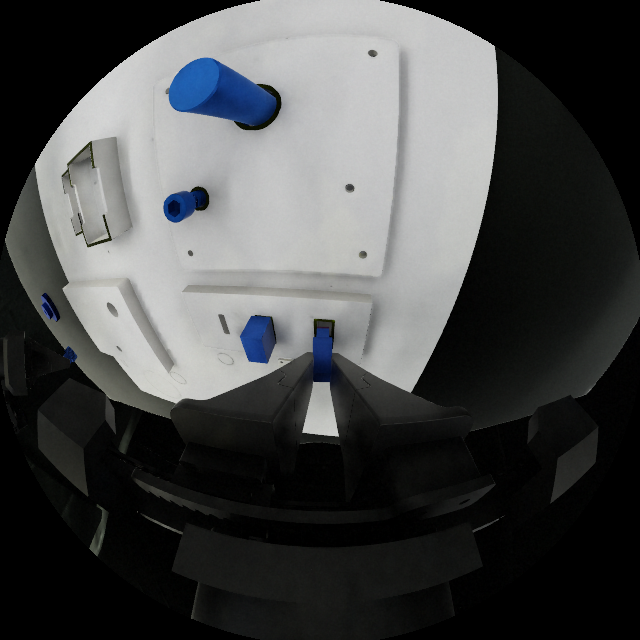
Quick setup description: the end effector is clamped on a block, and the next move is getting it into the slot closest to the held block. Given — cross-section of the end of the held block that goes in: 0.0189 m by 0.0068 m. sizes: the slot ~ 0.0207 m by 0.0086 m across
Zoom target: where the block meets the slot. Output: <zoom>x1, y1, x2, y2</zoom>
<zoom>270, 290, 370, 390</zoom>
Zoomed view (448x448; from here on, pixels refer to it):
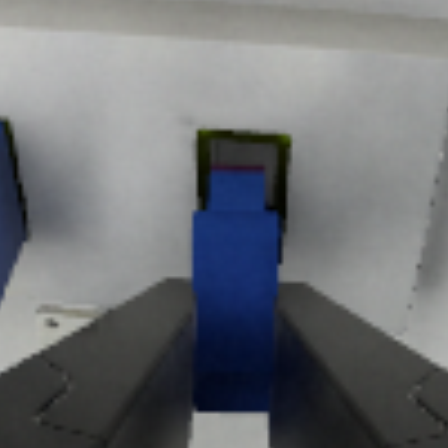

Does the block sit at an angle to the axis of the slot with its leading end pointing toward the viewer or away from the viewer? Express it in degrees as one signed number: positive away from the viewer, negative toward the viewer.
-5

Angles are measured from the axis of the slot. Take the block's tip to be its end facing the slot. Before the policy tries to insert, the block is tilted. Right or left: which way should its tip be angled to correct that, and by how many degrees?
Right, 6 degrees

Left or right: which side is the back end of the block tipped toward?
Right

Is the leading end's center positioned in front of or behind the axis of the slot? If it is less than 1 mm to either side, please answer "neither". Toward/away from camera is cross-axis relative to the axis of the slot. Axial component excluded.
neither

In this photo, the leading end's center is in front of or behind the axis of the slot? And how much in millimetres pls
0.1 mm in front

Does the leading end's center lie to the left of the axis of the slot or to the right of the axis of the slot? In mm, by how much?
0.4 mm left

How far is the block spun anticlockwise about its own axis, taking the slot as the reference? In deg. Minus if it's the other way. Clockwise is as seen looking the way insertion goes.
-1

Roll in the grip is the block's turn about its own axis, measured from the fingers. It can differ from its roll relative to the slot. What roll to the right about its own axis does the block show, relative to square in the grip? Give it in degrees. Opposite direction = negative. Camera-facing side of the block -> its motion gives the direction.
-1

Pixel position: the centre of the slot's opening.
(241, 201)

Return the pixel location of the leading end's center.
(236, 213)

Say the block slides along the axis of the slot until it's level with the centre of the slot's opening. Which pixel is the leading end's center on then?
(238, 200)

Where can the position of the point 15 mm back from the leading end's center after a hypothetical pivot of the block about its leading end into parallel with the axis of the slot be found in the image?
(222, 301)
